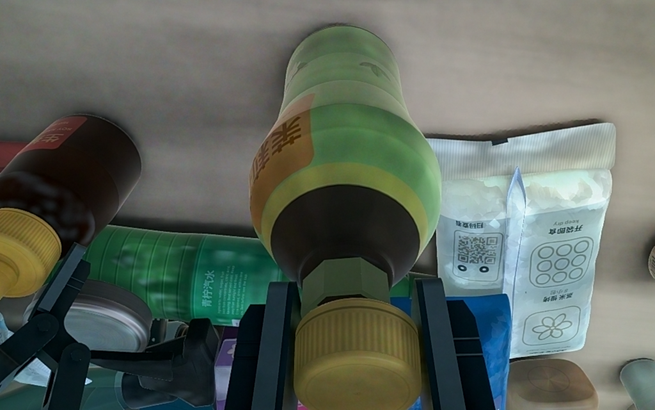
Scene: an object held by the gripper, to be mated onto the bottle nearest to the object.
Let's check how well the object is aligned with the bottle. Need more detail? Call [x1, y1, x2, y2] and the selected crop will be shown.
[280, 240, 450, 410]
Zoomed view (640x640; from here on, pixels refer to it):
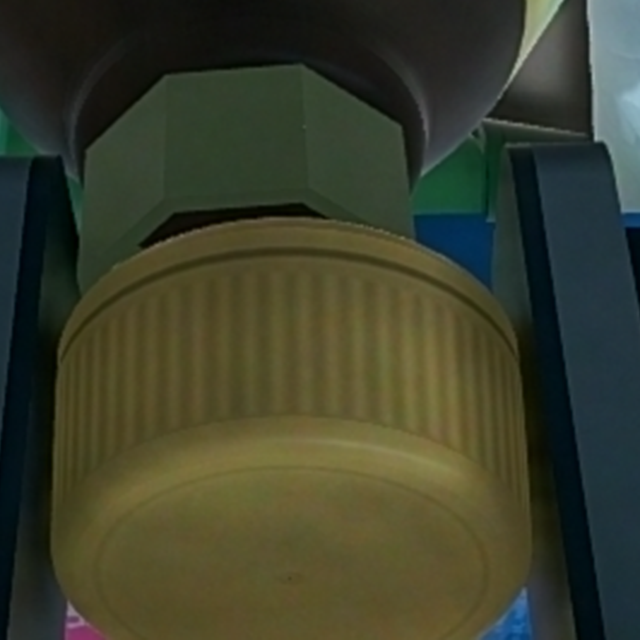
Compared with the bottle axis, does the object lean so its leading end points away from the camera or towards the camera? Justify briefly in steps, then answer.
If it were straight, the object would be seen about 50° from end-on
It's seen about 54° from end-on
Its back end leans 54 - 50 = 4° away from the camera, so its leading end points towards the camera
=> Towards
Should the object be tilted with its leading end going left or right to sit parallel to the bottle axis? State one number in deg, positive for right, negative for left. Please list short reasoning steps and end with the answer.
Leading end at (287, 359)
10 mm back along its center line: (289, 487)
If it were straight, that would be at (292, 480)
The difference has a component of 3.0 px left
At about 15.36 px/mm, that's 3.0 / 15.36 = 0.2 mm
Its back end leans asin(0.2 / 10) = 1° that way, so its leading end points right
=> -1
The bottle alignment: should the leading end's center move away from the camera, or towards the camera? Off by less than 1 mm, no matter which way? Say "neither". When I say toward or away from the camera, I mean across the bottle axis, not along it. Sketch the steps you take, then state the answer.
Leading end at (287, 359), bottle at (253, 312)
Gap along the axis ≈ 7.0 mm
Pushed straight on, it lands at (283, 282)
Its miss has a component of 29.4 px towards the camera
Scale that way ≈ 9.44 px/mm
Offset = 29.4 / 9.44 = 3.1 mm
=> Away
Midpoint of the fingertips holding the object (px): (286, 294)
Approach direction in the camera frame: [0.01, -0.57, 0.82]
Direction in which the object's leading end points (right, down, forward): [0.03, -0.63, 0.77]
